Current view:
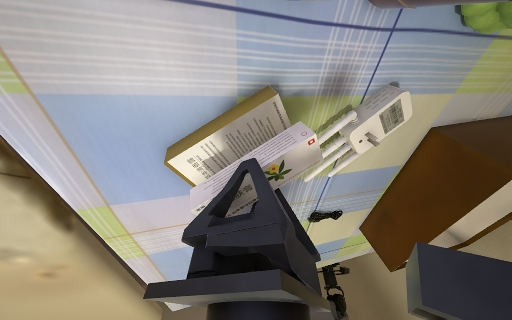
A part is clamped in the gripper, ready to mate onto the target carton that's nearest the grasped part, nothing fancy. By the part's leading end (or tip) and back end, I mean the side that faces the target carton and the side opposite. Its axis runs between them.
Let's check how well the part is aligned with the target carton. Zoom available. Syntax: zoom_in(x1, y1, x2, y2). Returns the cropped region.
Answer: zoom_in(140, 0, 390, 250)
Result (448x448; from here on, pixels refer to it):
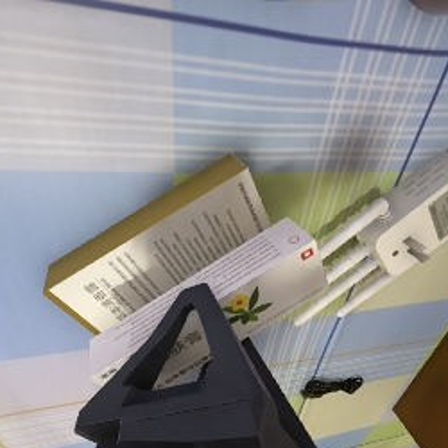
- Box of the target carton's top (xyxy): [40, 167, 279, 344]
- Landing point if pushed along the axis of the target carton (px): (188, 267)
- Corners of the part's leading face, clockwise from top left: (88, 340), (286, 216), (303, 262), (128, 370)
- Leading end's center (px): (200, 299)

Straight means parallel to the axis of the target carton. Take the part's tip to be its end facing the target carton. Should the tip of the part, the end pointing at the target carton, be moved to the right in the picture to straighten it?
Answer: Yes

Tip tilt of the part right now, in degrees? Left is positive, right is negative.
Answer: +3°
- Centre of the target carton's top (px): (167, 267)

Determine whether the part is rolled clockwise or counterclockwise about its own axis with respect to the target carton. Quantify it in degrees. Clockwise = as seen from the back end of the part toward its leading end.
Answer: 0 degrees

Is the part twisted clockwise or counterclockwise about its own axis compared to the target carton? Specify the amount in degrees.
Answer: 0 degrees

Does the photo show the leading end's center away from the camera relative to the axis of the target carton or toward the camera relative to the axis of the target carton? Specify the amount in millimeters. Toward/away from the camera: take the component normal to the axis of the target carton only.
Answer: 5 mm away

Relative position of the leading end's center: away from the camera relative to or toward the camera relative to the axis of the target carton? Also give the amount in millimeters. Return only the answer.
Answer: 5 mm away
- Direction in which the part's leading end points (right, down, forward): [-0.30, -0.57, 0.77]
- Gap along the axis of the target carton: 33 mm
